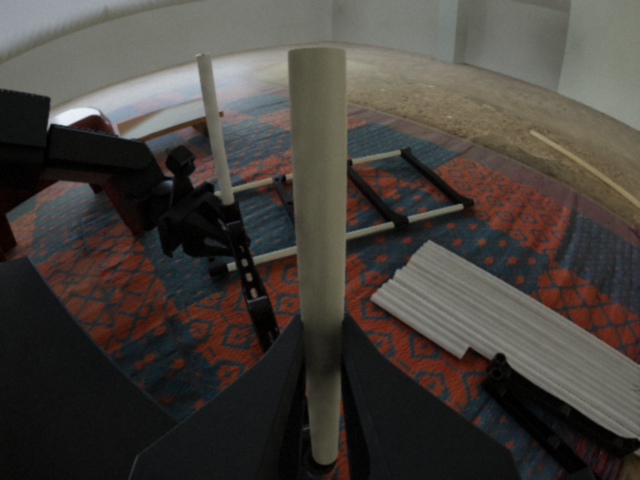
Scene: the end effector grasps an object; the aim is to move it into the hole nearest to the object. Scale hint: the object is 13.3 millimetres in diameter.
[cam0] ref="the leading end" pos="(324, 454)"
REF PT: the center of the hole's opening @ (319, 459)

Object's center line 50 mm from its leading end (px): (324, 406)
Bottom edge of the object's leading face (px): (325, 464)
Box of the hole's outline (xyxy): [307, 448, 331, 470]
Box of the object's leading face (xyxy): [312, 443, 337, 464]
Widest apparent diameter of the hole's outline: 24 px
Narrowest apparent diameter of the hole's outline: 21 px
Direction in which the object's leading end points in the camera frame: [0.02, 0.89, 0.45]
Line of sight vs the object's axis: 25°
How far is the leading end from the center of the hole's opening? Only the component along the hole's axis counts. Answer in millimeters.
Hard to tell when looking along the axis: roughly 3 to 24 mm. A look from the side would help.
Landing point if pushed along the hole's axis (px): (325, 458)
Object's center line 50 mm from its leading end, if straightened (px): (323, 429)
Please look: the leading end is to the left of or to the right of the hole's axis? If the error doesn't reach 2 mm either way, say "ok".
Right
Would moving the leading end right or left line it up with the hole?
Left
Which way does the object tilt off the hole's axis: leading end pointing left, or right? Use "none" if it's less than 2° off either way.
none
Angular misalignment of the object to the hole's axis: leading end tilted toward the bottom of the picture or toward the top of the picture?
Down
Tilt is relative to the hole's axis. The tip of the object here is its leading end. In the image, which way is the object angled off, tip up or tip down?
Tip down
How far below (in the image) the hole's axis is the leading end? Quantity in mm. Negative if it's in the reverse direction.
-1
